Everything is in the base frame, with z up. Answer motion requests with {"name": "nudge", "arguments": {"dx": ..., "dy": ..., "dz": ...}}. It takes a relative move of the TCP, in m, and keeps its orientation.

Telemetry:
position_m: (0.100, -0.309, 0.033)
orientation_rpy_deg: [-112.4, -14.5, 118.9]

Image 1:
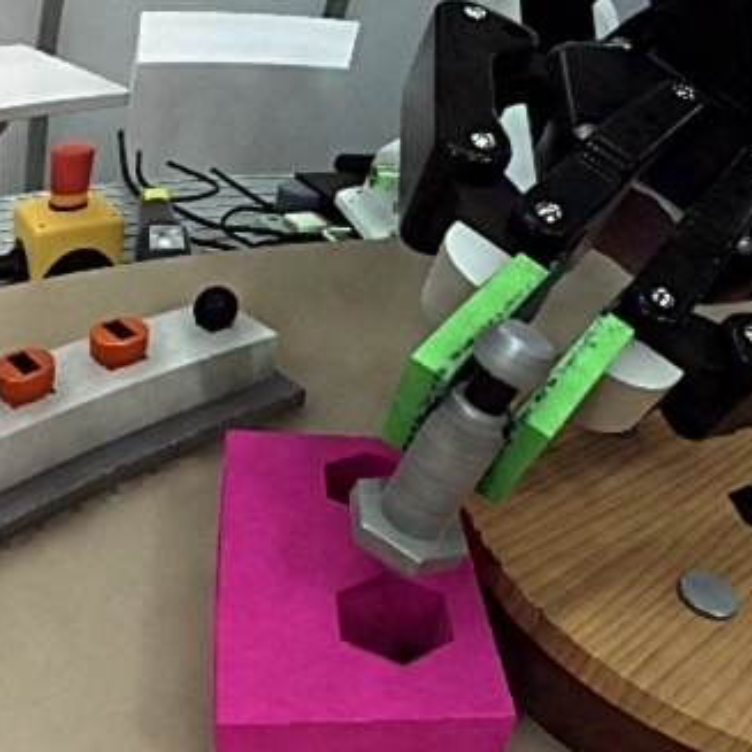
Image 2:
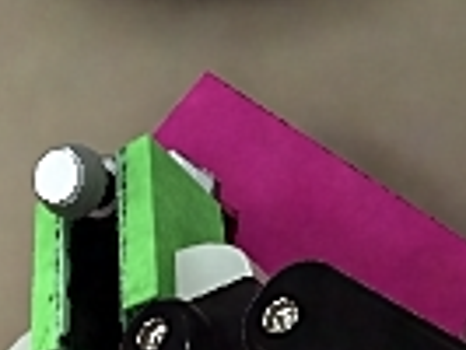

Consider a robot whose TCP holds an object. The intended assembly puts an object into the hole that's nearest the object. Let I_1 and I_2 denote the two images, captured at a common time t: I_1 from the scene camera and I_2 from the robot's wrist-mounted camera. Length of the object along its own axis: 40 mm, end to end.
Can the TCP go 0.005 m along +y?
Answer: {"name": "nudge", "arguments": {"dx": 0.000, "dy": 0.005, "dz": 0.000}}
